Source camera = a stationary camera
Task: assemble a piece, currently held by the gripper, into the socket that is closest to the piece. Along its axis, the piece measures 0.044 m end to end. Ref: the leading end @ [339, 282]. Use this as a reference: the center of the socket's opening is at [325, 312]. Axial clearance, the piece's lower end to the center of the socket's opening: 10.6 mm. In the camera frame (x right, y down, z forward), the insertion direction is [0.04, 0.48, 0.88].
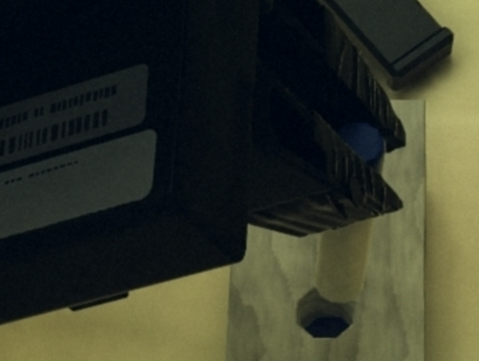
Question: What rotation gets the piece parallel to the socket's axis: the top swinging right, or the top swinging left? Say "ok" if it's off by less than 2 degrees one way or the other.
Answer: Left
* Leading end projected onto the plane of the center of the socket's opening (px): [341, 311]
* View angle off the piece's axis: 31 degrees
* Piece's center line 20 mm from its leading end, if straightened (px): [334, 224]
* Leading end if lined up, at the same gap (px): [322, 283]
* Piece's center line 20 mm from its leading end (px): [347, 222]
